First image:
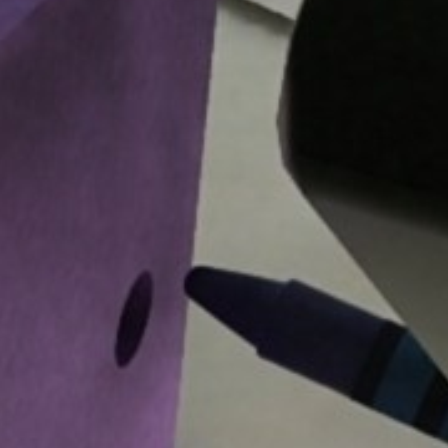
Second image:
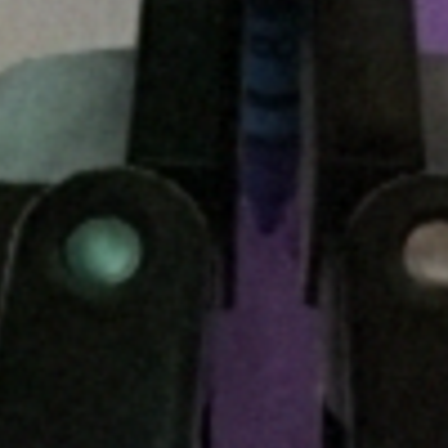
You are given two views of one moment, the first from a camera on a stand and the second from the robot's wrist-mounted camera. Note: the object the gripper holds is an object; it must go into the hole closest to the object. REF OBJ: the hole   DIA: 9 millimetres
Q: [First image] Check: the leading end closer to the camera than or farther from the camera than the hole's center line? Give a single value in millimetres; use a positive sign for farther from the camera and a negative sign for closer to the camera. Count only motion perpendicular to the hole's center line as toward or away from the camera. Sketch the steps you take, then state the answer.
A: The first image: leading end at (185, 277), hole at (134, 319)
The second image: leading end at (266, 229), hole at (320, 234)
Let g be the gap along the axis, d the offset away from the first image's camera, and s the offset downward in the first image
s ≈ -4.9 mm
In the first image it looks 3.5 mm out along the axis: 0.96 g + 0.27 d = 3.5
In the second image it looks -6.2 mm across the axis (right is positive): -0.66 d + 0.75 s = -6.2
Solving: g = 2.6 mm, d = 3.8 mm
Answer: 3.8
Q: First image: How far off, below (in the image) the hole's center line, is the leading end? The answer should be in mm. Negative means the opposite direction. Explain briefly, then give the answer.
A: Leading end at (185, 277), hole at (134, 319)
Gap along the axis ≈ 2.6 mm
Pushed straight in, it lands at (159, 269)
Its miss has a component of 54.7 px up in the image
Scale that way ≈ 11.07 px/mm
Offset = 54.7 / 11.07 = 4.9 mm
Answer: -4.9
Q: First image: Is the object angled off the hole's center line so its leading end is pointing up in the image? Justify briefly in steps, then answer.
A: Leading end at (185, 277)
20 mm back along its center line: (385, 366)
If it were straight, that would be at (396, 334)
The difference has a component of 33.8 px down in the image
At about 11.31 px/mm, that's 33.8 / 11.31 = 3.0 mm
Its back end leans asin(3.0 / 20) = 9° that way, so its leading end points up in the image
Answer: Yes
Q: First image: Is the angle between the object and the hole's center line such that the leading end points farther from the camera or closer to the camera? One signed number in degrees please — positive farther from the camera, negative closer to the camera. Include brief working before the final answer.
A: If it were straight, the object would be seen about 76° from end-on
It's seen about 78° from end-on
Its back end leans 78 - 76 = 2° farther from the camera, so its leading end points closer to the camera
Answer: -2
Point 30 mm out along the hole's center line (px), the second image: (315, 83)
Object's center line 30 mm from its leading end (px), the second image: (273, 40)
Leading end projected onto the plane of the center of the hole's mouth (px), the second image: (267, 240)
